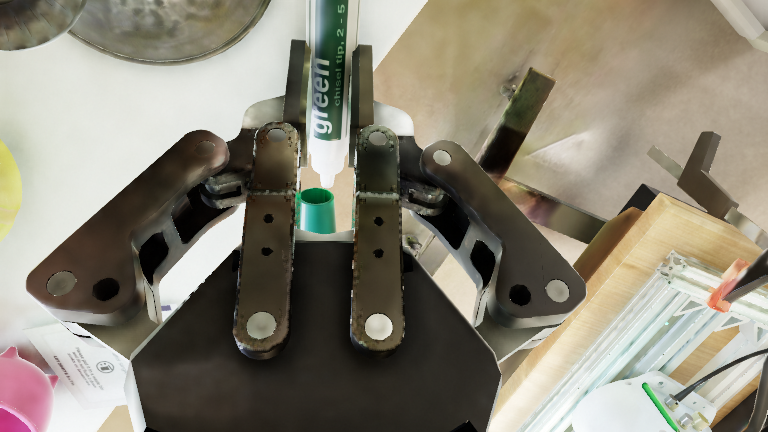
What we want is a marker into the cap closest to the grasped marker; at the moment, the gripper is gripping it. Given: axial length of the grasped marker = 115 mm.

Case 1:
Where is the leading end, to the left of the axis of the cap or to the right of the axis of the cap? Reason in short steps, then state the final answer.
Leading end at (326, 187), cap at (316, 195)
Gap along the axis ≈ 2.9 mm
Pushed straight in, it lands at (326, 193)
Its miss has a component of 10.8 px to the right
Scale that way ≈ 2.4 px/mm
Offset = 10.8 / 2.4 = 4.5 mm
Answer: right
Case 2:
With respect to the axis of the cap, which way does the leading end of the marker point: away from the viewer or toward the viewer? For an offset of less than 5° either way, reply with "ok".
away
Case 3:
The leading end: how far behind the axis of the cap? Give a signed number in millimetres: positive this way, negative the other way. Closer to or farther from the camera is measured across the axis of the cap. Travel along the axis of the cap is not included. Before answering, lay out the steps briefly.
Leading end at (326, 187), cap at (316, 195)
Gap along the axis ≈ 2.9 mm
Pushed straight in, it lands at (326, 193)
Its miss has a component of 2.3 px away from the viewer
Scale that way ≈ 1.19 px/mm
Offset = 2.3 / 1.19 = 1.9 mm
Answer: 1.9
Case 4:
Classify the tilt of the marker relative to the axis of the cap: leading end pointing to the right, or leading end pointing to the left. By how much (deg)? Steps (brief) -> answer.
Leading end at (326, 187)
50 mm back along its center line: (331, 82)
If it were straight, that would be at (329, 69)
The difference has a component of 1.6 px to the right
At about 2.79 px/mm, that's 1.6 / 2.79 = 0.6 mm
Its tail end leans asin(0.6 / 50) = 1° that way, so its leading end points to the left
Answer: left, 1°
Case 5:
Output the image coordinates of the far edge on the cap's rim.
(316, 188)
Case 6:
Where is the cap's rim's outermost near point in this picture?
(315, 204)
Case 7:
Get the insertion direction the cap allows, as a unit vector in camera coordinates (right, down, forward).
[-0.07, 0.85, 0.53]
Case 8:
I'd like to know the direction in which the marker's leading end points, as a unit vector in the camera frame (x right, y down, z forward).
[-0.11, 0.70, 0.70]
